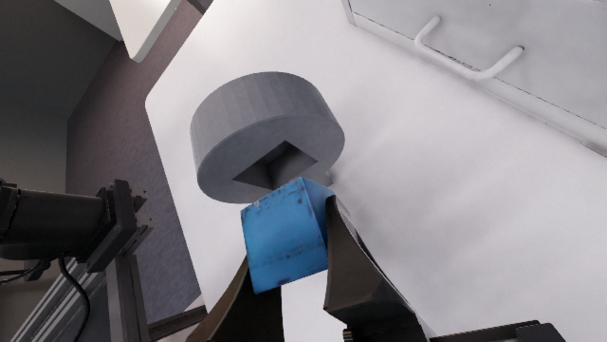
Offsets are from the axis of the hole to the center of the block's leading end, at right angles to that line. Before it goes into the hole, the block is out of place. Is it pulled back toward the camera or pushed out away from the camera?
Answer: Pulled back
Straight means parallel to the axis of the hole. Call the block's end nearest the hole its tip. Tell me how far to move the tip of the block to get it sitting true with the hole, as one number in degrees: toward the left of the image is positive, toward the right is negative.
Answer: 4°
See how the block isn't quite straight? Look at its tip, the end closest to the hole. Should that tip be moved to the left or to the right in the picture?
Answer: Left
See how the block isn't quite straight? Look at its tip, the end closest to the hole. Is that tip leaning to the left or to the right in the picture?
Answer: Right
